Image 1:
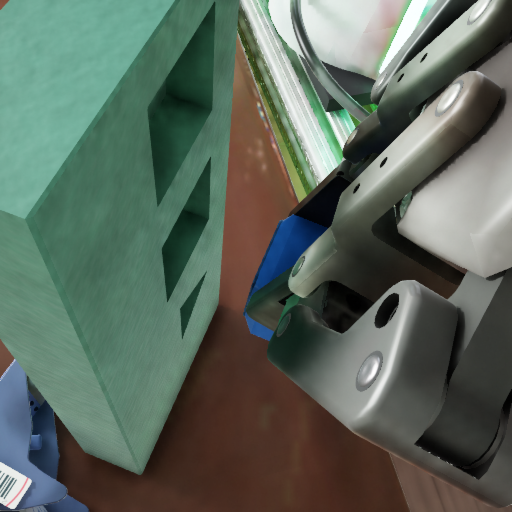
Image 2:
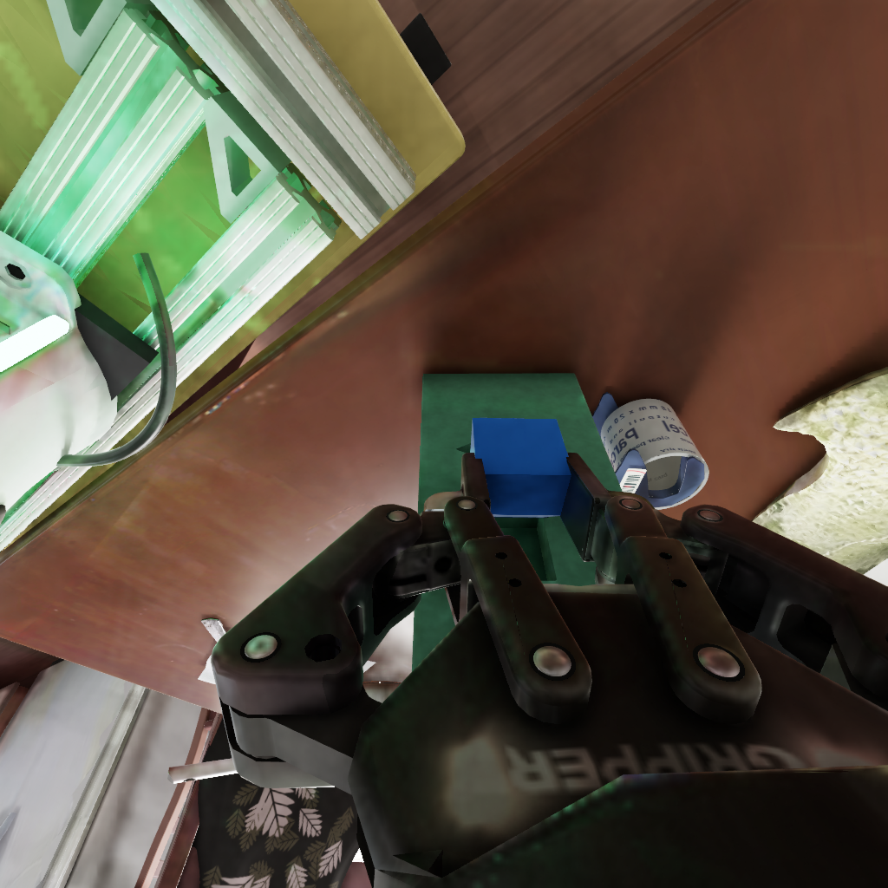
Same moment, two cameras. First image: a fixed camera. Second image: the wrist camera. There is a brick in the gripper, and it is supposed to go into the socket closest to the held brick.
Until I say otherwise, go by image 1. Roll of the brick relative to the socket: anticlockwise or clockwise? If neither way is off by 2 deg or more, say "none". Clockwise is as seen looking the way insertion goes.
none
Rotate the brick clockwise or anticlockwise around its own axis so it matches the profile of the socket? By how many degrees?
Anticlockwise, 1 deg
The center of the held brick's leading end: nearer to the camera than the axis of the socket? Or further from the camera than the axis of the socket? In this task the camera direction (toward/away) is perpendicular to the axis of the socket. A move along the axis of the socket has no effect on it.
Further
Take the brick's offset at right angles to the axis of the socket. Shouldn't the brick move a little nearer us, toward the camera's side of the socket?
Yes
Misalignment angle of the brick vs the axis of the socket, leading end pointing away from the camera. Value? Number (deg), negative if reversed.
-2
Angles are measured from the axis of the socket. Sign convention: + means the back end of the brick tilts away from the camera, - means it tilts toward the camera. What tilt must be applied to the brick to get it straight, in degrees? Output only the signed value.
-2
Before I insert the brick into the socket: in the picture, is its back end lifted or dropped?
Dropped
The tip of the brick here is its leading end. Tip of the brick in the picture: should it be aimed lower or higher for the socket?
lower
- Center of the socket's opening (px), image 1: [188, 231]
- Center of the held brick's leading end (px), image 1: [261, 267]
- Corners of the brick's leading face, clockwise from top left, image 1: [282, 213], [269, 255], [240, 320], [251, 283]
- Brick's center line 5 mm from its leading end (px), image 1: [275, 273]
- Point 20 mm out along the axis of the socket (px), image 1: [245, 252]
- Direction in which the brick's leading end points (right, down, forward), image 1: [-0.92, -0.38, 0.06]
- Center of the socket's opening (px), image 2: [504, 542]
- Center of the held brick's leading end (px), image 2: [512, 492]
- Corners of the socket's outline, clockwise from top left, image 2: [458, 508], [540, 507], [556, 580], [461, 581]
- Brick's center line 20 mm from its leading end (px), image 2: [518, 452]
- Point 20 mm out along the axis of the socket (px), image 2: [508, 510]
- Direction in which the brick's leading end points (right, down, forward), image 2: [-0.01, 0.78, 0.62]
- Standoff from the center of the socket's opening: 26.3 mm
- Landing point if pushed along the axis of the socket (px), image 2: [506, 535]
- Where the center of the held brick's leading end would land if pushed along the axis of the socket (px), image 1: [186, 240]
